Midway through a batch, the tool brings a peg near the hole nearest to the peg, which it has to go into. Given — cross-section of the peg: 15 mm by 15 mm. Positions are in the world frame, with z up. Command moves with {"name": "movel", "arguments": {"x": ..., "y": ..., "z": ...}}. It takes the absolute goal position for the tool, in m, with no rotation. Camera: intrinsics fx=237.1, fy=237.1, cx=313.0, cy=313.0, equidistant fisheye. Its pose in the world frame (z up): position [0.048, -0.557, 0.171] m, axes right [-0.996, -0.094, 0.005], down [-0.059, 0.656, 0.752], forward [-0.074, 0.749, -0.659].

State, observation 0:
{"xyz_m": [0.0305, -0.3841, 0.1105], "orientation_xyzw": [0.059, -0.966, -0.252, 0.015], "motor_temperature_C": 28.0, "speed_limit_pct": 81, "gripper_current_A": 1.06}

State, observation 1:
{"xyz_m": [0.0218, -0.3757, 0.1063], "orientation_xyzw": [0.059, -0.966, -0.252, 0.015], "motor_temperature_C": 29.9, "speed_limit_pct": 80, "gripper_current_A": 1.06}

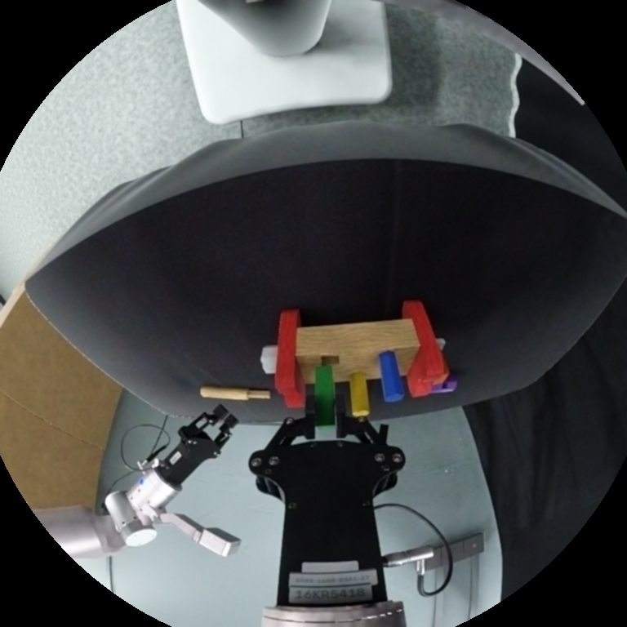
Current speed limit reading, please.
80%

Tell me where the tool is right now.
[0.0218, -0.3757, 0.1063]
